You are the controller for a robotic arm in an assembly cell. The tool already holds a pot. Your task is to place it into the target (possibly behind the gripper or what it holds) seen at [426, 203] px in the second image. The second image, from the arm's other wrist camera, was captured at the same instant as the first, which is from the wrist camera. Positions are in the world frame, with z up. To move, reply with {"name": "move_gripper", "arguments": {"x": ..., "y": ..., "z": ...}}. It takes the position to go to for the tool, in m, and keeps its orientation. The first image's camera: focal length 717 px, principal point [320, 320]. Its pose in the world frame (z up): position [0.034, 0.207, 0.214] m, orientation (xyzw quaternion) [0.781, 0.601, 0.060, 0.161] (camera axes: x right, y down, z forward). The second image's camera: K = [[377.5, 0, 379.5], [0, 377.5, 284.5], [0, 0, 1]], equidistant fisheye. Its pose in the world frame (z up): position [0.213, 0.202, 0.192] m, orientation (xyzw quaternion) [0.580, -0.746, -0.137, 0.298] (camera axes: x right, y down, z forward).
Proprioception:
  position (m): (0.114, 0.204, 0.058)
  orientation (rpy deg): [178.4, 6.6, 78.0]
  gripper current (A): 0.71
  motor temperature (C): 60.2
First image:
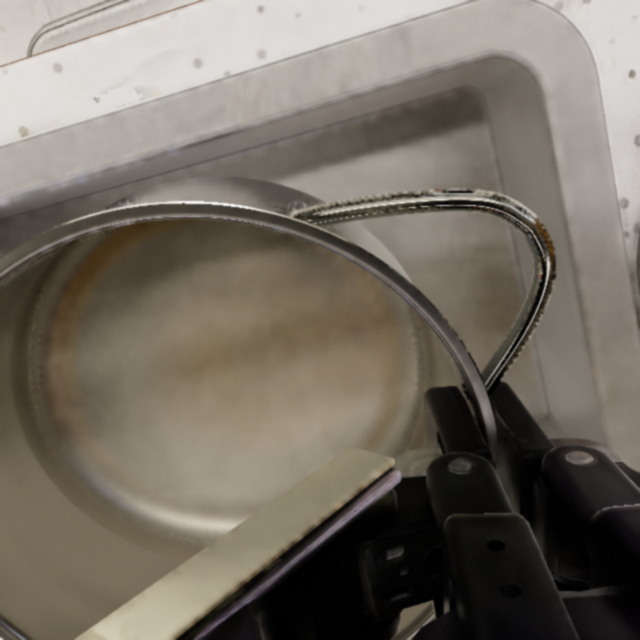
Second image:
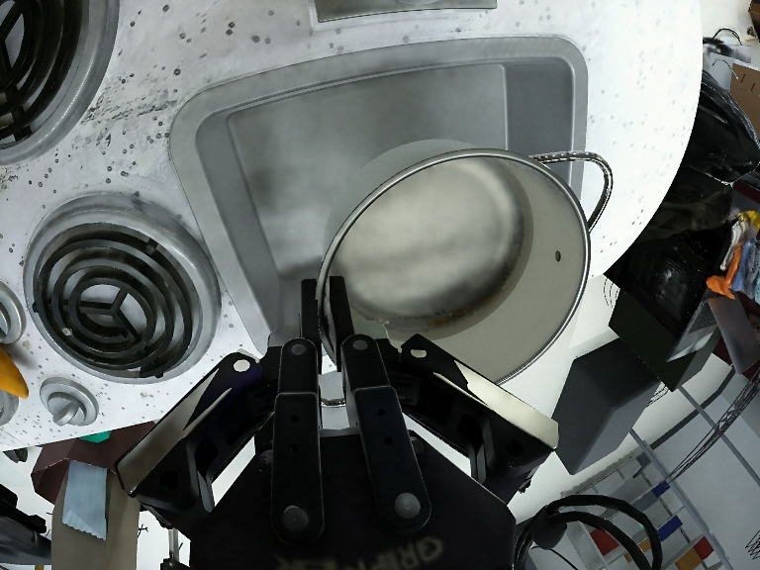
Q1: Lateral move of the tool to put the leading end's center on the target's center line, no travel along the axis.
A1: {"name": "move_gripper", "arguments": {"x": 0.128, "y": 0.196, "z": 0.058}}
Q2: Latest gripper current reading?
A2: 0.71 A
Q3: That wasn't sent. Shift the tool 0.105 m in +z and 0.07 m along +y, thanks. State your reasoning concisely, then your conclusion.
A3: Now at (0.114, 0.204, 0.058)
Move by (0.000, 0.070, 0.105)
x: 0.114 + 0.000 = 0.114
y: 0.204 + 0.070 = 0.274
z: 0.058 + 0.105 = 0.163
Final answer: {"name": "move_gripper", "arguments": {"x": 0.114, "y": 0.274, "z": 0.163}}
